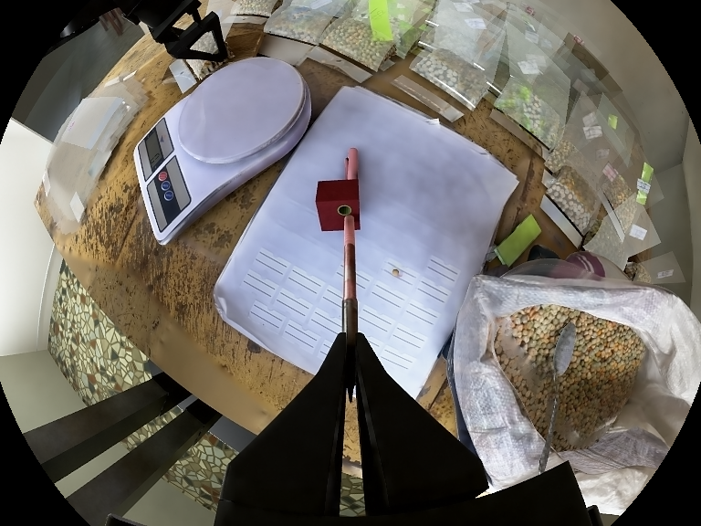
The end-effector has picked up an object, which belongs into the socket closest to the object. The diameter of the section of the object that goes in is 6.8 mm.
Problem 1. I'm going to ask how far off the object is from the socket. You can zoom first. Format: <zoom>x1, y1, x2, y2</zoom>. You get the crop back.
<zoom>290, 180, 390, 280</zoom>
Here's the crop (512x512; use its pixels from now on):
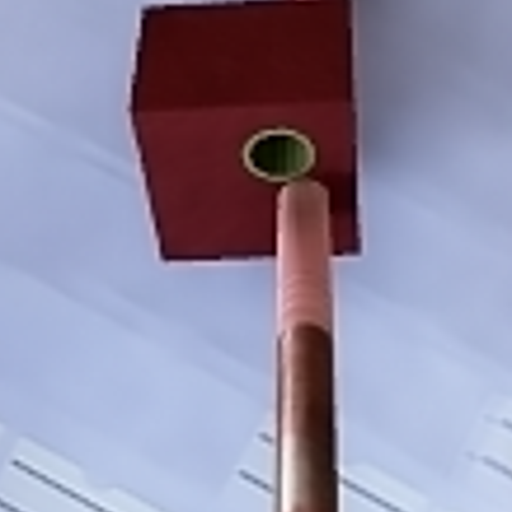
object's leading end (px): (304, 194)
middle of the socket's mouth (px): (279, 155)
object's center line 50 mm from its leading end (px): (305, 457)
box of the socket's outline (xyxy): [248, 133, 309, 176]
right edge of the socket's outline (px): (309, 155)
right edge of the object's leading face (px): (329, 194)
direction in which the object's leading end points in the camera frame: [-0.01, -0.71, 0.70]
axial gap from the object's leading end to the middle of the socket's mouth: 1 mm
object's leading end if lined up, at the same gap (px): (278, 162)
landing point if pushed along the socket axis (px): (304, 187)

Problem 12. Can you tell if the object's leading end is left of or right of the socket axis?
right

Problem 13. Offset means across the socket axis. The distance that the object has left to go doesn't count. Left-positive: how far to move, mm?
4 mm

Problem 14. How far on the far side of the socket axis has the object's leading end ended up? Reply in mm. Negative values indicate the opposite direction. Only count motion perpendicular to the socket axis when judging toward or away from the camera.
+6

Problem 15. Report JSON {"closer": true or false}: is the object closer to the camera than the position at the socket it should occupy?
{"closer": false}

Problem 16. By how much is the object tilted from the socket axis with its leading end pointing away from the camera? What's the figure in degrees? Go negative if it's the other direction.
+11

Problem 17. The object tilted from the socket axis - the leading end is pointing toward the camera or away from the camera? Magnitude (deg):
away, 11 deg

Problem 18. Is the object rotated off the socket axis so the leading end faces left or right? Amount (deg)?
0 deg
